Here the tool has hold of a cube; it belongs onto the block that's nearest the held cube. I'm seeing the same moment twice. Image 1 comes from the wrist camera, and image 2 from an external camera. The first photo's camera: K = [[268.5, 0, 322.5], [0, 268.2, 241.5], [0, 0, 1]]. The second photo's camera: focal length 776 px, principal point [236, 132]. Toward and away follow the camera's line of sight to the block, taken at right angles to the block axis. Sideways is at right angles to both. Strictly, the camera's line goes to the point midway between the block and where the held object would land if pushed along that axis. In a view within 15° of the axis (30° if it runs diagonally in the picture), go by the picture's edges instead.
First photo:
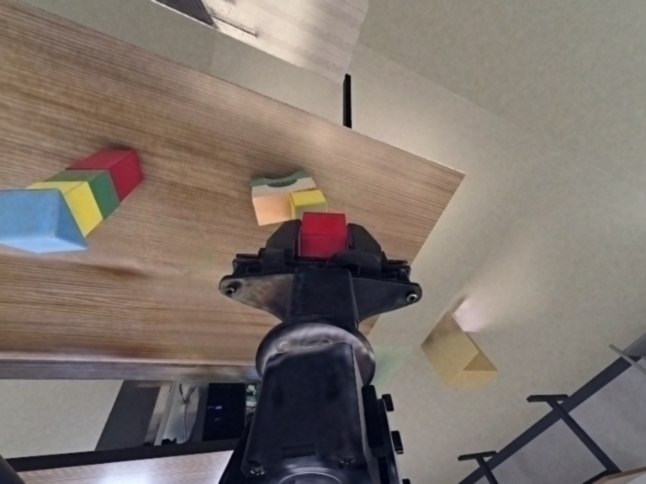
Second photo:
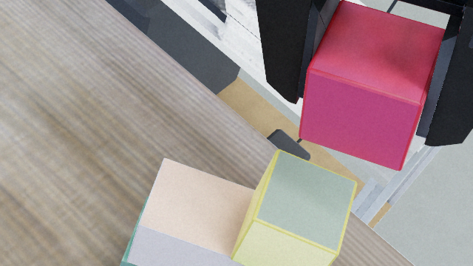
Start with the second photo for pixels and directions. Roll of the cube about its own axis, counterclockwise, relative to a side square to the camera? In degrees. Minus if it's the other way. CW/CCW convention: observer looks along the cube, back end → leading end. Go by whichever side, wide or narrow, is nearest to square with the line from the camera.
-6
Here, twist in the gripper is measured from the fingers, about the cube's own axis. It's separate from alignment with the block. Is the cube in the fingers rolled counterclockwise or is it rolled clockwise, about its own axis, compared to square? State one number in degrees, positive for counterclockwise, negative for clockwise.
0
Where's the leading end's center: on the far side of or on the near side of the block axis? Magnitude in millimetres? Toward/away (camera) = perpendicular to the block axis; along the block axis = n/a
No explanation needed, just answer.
far side, 9.7 mm
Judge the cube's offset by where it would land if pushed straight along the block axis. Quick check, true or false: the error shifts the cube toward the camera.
False
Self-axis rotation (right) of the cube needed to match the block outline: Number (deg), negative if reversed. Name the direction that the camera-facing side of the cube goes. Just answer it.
5
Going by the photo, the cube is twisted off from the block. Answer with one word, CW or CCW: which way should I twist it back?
CCW
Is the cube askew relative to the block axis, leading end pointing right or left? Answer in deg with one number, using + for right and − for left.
12
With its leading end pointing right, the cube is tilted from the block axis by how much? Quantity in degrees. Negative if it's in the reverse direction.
12
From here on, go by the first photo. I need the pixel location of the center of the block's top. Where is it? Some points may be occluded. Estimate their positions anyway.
[311, 219]
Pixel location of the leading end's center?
[323, 228]
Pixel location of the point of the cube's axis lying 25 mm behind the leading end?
[323, 248]
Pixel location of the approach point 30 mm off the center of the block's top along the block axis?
[318, 236]
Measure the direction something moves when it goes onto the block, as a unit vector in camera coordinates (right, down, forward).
[-0.22, -0.52, 0.83]
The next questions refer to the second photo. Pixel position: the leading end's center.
[362, 119]
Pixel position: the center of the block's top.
[307, 199]
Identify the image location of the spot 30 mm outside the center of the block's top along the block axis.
[340, 148]
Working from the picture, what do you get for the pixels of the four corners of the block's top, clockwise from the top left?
[277, 146], [359, 180], [339, 255], [251, 219]
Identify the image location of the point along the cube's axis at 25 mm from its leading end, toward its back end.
[376, 61]
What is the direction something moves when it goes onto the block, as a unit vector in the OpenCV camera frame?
[-0.24, 0.56, 0.79]
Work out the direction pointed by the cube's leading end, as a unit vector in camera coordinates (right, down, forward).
[-0.02, 0.60, 0.80]
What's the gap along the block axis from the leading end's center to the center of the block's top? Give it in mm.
35.1 mm
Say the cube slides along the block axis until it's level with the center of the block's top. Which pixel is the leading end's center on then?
[322, 180]
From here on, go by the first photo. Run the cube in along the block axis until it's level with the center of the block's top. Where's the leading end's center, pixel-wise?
[314, 209]
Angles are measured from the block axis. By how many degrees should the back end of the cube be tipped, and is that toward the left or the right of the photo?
13°, toward the right.
